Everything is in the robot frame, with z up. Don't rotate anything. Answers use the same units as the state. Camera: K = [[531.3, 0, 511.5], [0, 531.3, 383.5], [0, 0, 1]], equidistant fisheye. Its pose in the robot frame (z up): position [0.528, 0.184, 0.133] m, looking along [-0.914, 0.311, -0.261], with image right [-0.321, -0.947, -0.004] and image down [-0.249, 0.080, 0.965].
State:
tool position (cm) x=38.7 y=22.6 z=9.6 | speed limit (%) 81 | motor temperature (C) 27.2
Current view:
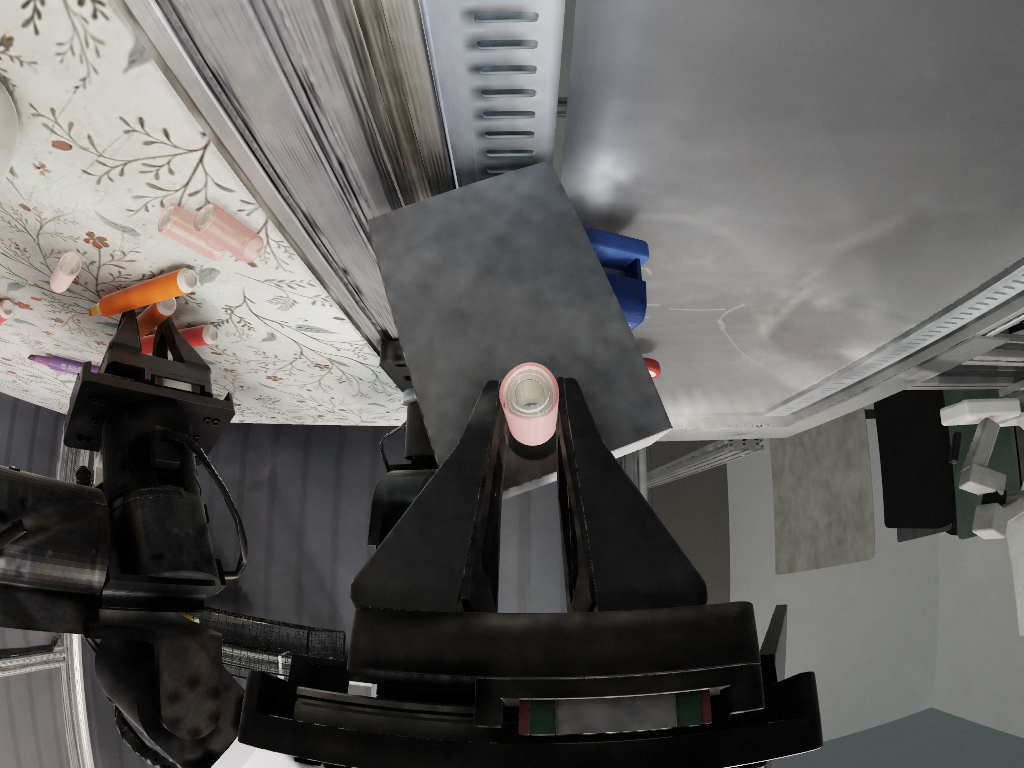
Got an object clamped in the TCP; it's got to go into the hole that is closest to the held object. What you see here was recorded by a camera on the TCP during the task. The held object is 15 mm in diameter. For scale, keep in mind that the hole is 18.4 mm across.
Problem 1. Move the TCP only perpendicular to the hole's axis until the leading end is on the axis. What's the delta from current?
x=0.0 y=0.0 z=0.3
